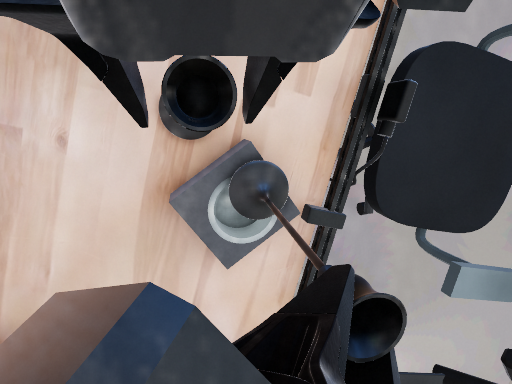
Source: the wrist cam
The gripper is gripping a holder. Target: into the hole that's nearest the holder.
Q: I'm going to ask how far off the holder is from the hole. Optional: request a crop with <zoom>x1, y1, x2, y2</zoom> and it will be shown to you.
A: <zoom>170, 90, 420, 340</zoom>
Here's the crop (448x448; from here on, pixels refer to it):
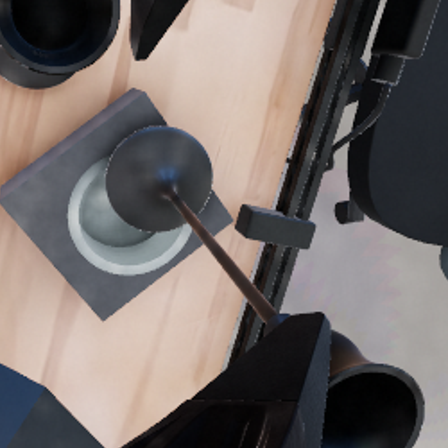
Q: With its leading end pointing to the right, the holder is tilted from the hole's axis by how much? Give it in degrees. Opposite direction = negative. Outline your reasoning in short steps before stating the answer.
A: Leading end at (159, 179)
50 mm back along its center line: (177, 202)
If it were straight, that would be at (181, 199)
The difference has a component of 3.5 px to the left
At about 1.76 px/mm, that's 3.5 / 1.76 = 2.0 mm
Its rear end leans asin(2.0 / 50) = 2° that way, so its leading end points to the right
Answer: 2
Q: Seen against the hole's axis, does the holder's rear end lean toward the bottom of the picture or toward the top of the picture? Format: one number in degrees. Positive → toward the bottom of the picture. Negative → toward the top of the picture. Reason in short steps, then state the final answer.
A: Leading end at (159, 179)
50 mm back along its center line: (177, 202)
If it were straight, that would be at (181, 199)
The difference has a component of 2.1 px toward the bottom of the picture
At about 1.76 px/mm, that's 2.1 / 1.76 = 1.2 mm
Its rear end leans asin(1.2 / 50) = 1° that way, so its leading end points toward the top of the picture
Answer: 1
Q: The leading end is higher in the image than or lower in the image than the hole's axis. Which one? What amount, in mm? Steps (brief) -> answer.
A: Leading end at (159, 179), hole at (133, 214)
Gap along the axis ≈ 7.3 mm
Pushed straight in, it lands at (156, 176)
Its miss has a component of 35.9 px toward the top of the picture
Scale that way ≈ 1.48 px/mm
Offset = 35.9 / 1.48 = 24.3 mm
Answer: 24.3 mm higher
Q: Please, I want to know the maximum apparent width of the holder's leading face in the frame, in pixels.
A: 109
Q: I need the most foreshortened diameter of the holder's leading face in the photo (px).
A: 102
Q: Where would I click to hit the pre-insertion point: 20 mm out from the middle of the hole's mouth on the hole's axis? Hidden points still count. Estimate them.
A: (139, 223)
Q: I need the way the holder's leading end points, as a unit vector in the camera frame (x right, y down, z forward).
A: [-0.19, -0.25, 0.95]
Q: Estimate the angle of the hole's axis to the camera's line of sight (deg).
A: 20
